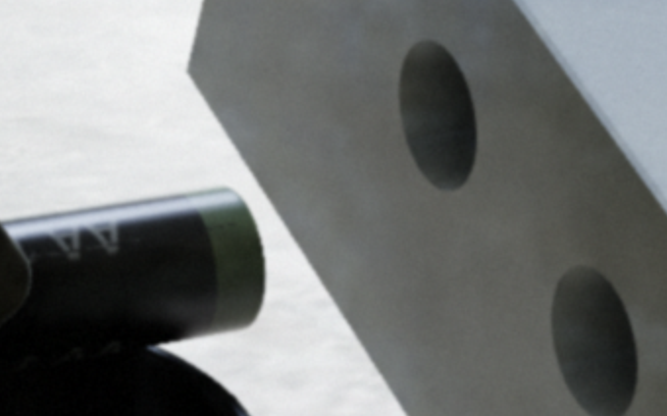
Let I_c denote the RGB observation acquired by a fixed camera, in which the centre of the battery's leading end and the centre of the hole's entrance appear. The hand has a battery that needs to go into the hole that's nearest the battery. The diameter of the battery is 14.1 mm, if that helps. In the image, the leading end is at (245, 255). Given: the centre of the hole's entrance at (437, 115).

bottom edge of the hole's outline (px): (452, 191)
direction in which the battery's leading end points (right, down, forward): [0.88, -0.17, 0.45]
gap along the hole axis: 24.8 mm
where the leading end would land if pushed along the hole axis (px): (465, 208)

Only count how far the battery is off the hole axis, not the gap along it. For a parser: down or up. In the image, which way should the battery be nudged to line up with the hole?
up

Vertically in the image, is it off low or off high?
Low

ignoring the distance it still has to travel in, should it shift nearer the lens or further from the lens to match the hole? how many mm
further from the lens, 2.0 mm

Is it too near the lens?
Yes

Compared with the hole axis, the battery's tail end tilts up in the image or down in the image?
up

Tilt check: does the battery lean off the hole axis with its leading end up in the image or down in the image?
down
